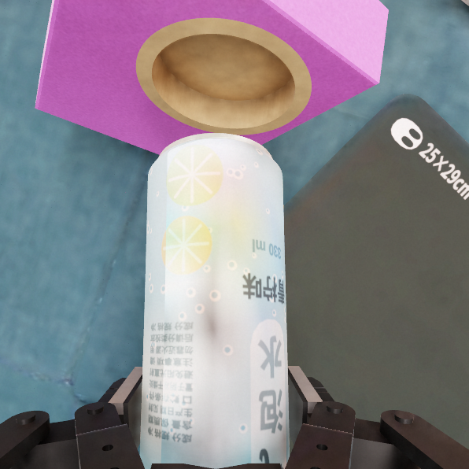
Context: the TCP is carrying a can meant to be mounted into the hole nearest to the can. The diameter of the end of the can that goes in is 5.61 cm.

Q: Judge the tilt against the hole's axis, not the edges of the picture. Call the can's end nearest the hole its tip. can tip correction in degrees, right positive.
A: 7
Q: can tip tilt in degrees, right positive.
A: -7
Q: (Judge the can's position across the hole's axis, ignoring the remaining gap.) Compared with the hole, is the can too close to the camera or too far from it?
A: Too close
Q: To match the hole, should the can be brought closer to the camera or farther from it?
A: Farther
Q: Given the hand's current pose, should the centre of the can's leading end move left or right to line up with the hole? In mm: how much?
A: left, 1 mm
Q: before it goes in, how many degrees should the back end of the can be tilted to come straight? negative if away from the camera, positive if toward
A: -7°
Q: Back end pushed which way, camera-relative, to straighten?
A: Away from the camera.
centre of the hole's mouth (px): (223, 90)
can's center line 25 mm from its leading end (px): (214, 223)
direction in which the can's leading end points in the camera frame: [0.01, -0.99, 0.13]
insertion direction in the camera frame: [0.13, -0.99, 0.02]
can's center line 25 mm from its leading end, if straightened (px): (207, 225)
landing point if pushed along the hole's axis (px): (226, 86)
